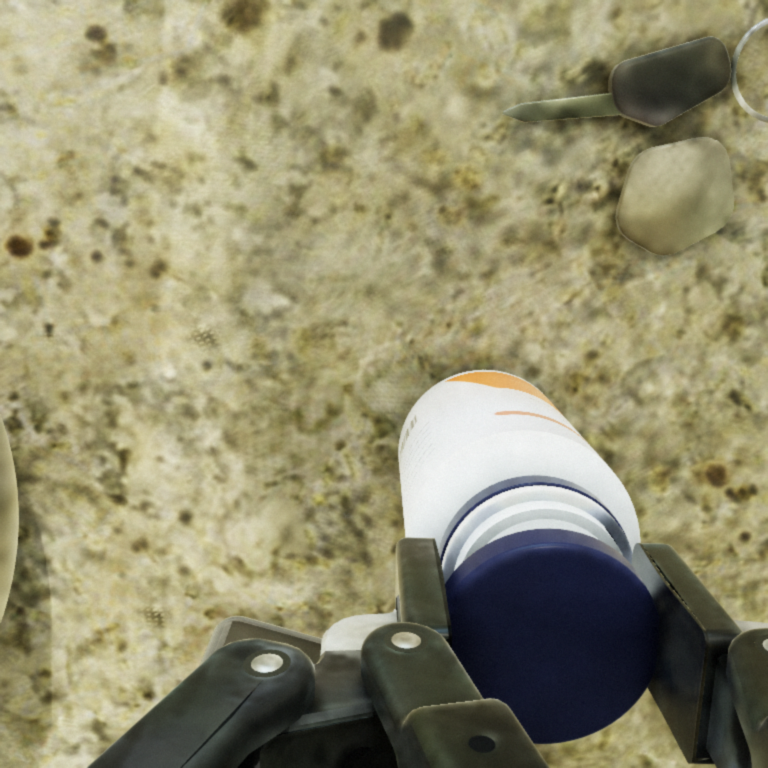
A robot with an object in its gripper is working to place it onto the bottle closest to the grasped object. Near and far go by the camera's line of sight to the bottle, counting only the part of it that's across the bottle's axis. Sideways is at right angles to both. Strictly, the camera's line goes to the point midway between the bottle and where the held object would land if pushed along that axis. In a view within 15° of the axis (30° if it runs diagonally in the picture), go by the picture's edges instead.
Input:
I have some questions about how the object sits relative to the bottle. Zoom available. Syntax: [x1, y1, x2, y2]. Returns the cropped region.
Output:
[340, 358, 750, 768]
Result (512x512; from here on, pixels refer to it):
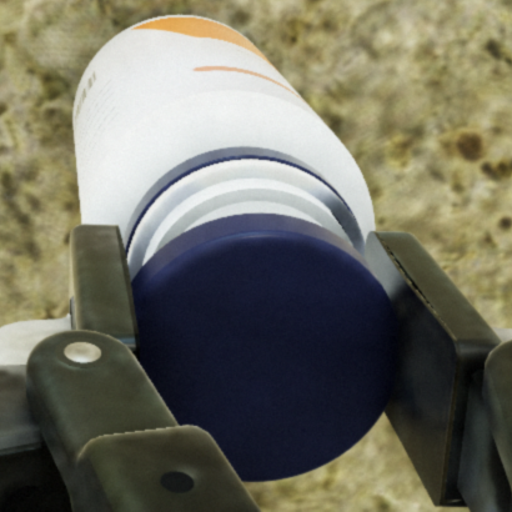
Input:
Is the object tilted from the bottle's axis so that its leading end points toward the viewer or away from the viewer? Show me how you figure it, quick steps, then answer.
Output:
If it were straight, the object would be seen about 28° from end-on
It's seen about 33° from end-on
Its tail end leans 33 - 28 = 5° away from the viewer, so its leading end points toward the viewer
Answer: Toward
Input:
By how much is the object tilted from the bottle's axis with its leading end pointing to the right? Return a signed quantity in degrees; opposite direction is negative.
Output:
2
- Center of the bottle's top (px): [253, 292]
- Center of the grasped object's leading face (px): [251, 338]
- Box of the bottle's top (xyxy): [144, 188, 362, 392]
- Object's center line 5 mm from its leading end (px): [258, 357]
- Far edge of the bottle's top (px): [291, 385]
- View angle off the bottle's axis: 26°
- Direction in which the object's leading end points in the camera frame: [-0.01, -0.27, 0.96]
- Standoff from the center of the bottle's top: 13.0 mm
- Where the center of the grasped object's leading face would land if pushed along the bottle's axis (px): [236, 298]
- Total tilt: 5°
